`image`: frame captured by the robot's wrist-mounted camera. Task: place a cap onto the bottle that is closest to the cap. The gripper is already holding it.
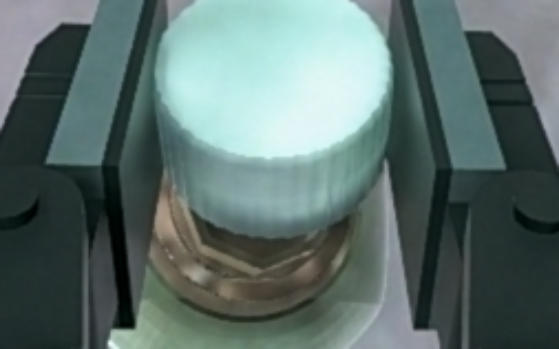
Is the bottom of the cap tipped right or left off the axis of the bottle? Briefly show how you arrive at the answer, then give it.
Bottom at (274, 142)
10 mm back along its center line: (273, 93)
If it were straight, that would be at (284, 125)
The difference has a component of 10.1 px left
At about 8.33 px/mm, that's 10.1 / 8.33 = 1.2 mm
Its top leans asin(1.2 / 10) = 7° that way, so its bottom points right
Final answer: right
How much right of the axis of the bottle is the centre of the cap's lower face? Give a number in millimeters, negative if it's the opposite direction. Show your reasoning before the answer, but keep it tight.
Bottom at (274, 142), bottle at (263, 185)
Gap along the axis ≈ 14.2 mm
Pushed straight on, it lands at (263, 161)
Its miss has a component of 0.0 px right
Scale that way ≈ 7.03 px/mm
Offset = 0.0 / 7.03 = 0.0 mm
Final answer: 0.0
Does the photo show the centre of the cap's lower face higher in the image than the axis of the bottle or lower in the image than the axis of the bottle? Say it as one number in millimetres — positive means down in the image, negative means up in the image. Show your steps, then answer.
Bottom at (274, 142), bottle at (263, 185)
Gap along the axis ≈ 14.2 mm
Pushed straight on, it lands at (263, 161)
Its miss has a component of 23.6 px up in the image
Scale that way ≈ 6.97 px/mm
Offset = 23.6 / 6.97 = 3.4 mm
Final answer: -3.4
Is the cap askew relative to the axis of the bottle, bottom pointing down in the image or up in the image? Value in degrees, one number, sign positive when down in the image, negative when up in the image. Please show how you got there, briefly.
Bottom at (274, 142)
10 mm back along its center line: (273, 93)
If it were straight, that would be at (284, 125)
The difference has a component of 33.5 px up in the image
At about 8.15 px/mm, that's 33.5 / 8.15 = 4.1 mm
Its top leans asin(4.1 / 10) = 24° that way, so its bottom points down in the image
Final answer: 24
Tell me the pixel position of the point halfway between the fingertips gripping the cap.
(278, 78)
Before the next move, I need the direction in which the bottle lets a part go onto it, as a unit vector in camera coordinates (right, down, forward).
[-0.17, 0.24, 0.96]
